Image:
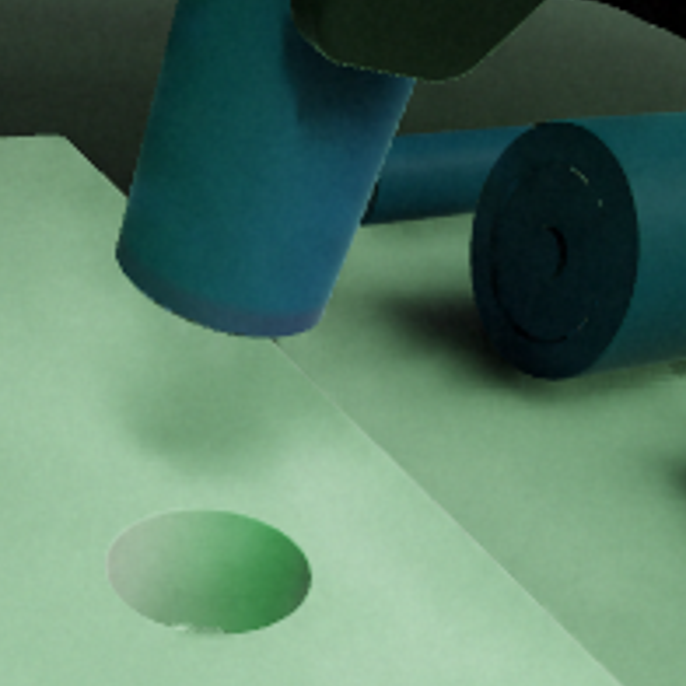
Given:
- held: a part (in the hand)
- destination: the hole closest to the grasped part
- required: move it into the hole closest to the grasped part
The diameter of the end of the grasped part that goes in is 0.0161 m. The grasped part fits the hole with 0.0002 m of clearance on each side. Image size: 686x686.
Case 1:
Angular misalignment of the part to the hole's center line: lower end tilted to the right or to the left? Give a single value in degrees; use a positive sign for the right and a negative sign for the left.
-12

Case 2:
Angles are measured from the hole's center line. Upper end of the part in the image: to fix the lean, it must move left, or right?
left

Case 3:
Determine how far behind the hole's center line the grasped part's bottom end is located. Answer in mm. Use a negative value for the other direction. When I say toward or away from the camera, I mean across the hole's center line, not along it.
5
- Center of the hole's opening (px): (208, 565)
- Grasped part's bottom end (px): (219, 284)
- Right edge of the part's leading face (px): (321, 314)
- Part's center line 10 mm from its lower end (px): (262, 153)
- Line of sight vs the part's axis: 66 degrees
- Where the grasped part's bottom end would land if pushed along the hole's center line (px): (197, 529)
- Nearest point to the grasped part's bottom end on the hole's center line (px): (233, 314)
